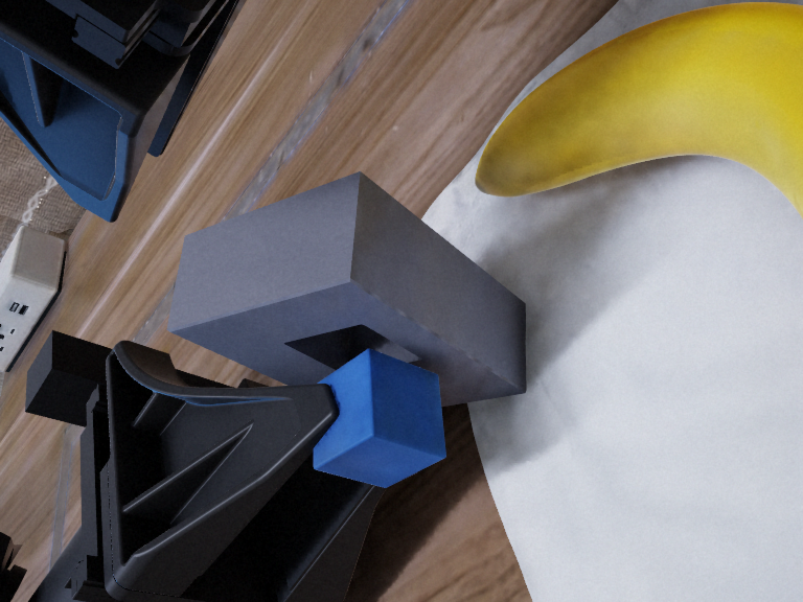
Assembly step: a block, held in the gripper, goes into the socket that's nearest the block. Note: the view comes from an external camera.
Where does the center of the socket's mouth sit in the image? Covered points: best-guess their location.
(353, 351)
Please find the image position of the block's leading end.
(375, 379)
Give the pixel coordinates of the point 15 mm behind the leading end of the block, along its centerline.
(378, 427)
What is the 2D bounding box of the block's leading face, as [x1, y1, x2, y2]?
[312, 346, 439, 408]
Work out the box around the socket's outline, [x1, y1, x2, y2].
[282, 324, 422, 375]
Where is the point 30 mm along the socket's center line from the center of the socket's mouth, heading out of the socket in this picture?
(344, 456)
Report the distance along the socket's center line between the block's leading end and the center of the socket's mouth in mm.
5 mm
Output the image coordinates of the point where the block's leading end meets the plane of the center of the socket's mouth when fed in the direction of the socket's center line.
(376, 361)
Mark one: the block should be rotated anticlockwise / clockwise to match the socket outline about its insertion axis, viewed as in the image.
clockwise
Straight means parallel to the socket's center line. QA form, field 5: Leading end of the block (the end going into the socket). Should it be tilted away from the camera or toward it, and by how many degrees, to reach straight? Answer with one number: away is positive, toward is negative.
-9°
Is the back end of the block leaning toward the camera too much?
Yes
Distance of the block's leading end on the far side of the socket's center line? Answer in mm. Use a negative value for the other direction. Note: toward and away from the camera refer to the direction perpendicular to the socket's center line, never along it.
6
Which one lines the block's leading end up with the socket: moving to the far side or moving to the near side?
Near side
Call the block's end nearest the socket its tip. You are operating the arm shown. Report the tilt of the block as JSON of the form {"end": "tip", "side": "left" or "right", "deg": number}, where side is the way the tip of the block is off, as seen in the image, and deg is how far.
{"end": "tip", "side": "left", "deg": 6}
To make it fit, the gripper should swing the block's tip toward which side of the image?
Right
